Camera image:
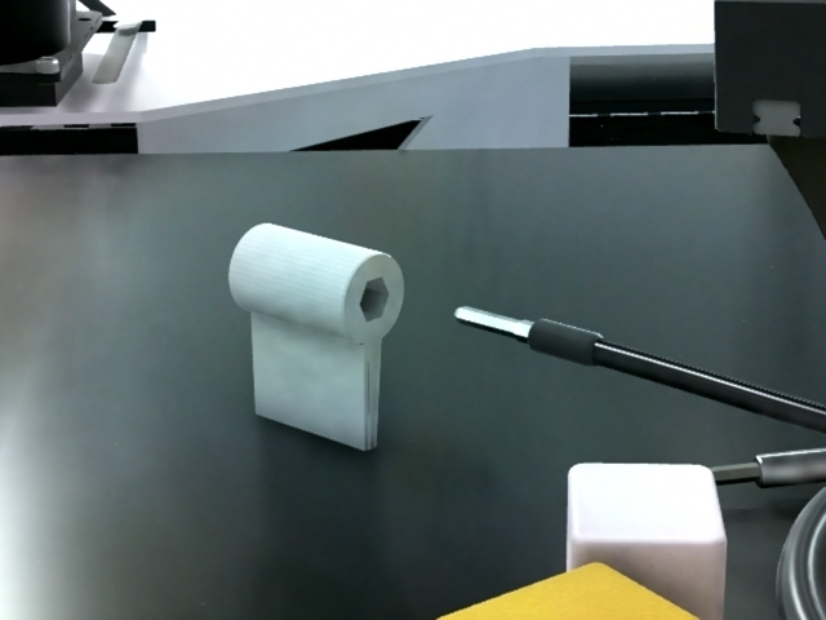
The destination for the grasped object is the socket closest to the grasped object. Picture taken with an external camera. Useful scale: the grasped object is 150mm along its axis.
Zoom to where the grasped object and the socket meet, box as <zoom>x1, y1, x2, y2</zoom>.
<zoom>280, 120, 600, 440</zoom>
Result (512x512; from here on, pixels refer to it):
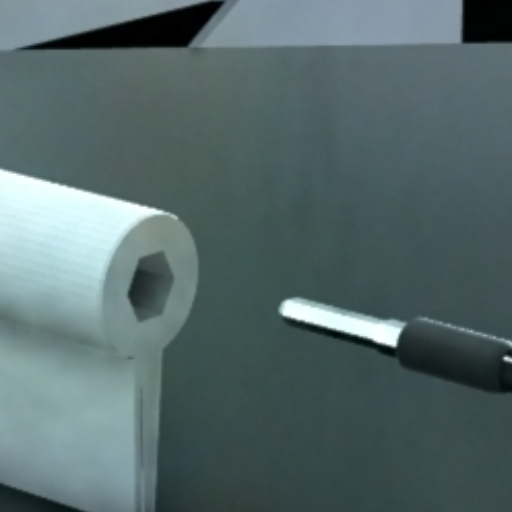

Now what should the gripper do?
It's lined up and straight, so guide it straight in.

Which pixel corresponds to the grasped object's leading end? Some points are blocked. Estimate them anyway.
(284, 309)

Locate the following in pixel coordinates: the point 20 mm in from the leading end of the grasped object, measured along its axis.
(406, 342)

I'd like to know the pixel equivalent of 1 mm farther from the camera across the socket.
4.5

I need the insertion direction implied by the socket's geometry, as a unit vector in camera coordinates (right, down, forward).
[-0.77, -0.21, 0.60]

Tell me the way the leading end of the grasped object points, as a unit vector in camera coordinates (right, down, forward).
[-0.77, -0.21, 0.60]

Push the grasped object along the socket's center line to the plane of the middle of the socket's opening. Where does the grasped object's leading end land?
(154, 273)

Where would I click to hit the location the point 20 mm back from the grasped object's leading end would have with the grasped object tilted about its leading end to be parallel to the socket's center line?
(406, 342)
